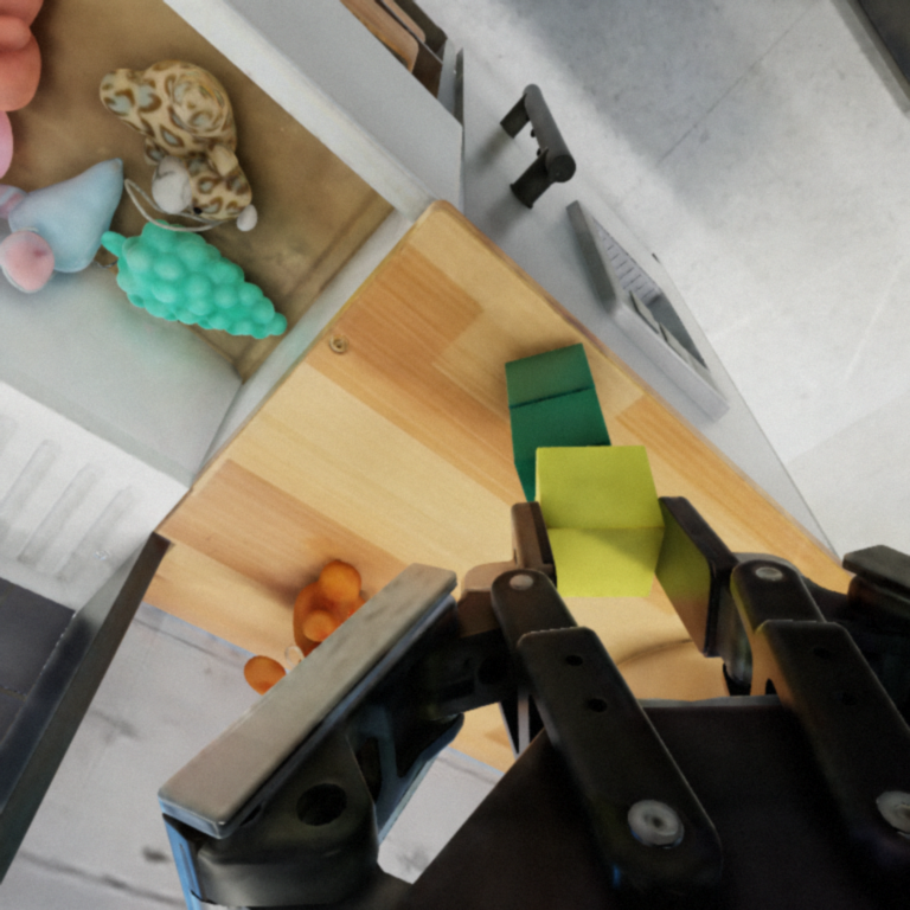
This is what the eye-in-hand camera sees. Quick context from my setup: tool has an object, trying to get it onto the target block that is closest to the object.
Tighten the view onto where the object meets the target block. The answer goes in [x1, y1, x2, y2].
[420, 300, 720, 600]
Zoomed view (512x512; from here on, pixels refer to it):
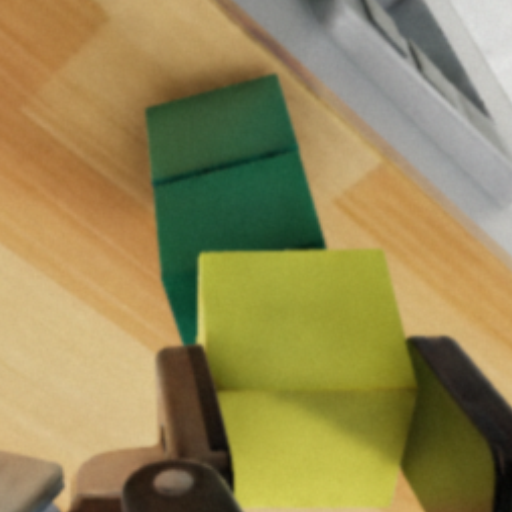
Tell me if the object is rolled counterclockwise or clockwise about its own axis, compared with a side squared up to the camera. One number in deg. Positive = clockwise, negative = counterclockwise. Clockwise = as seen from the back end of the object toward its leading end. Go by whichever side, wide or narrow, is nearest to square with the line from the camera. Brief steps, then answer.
Across its leading end, its midline runs from (197, 313) to (372, 310)
Square to the camera, that would run from (198, 323) to (373, 300)
So it's rolled about 10° clockwise
So: 10
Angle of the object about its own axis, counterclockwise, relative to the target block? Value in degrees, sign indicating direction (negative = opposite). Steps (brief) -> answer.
Across its leading end, its midline runs from (197, 313) to (372, 310)
Matched to the target block, that would run from (199, 327) to (372, 295)
So it's rolled about 14° clockwise
So: -14
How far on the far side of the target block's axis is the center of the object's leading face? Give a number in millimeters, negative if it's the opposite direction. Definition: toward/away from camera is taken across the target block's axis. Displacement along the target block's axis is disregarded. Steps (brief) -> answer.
Leading end at (284, 311), target block at (258, 321)
Gap along the axis ≈ 9.4 mm
Pushed straight on, it lands at (276, 276)
Its miss has a component of 40.2 px to the near side
Scale that way ≈ 4.27 px/mm
Offset = 40.2 / 4.27 = 9.4 mm
So: -9.4
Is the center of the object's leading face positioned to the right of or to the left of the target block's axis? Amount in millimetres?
right, 4.8 mm
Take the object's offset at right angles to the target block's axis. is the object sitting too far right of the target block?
yes
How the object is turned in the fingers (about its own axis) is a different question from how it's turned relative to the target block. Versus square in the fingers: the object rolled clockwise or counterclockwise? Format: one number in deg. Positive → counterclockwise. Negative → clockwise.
1
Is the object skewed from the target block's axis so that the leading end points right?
yes
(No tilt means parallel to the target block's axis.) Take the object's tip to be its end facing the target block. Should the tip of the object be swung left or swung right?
It should be swung left.
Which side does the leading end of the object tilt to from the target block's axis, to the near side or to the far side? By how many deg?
near side, 4°
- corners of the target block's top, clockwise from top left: (159, 279), (325, 239), (351, 360), (198, 394)
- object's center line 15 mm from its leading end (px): (294, 379)
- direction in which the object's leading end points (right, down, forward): [0.04, -0.69, 0.73]
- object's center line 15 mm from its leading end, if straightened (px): (298, 374)
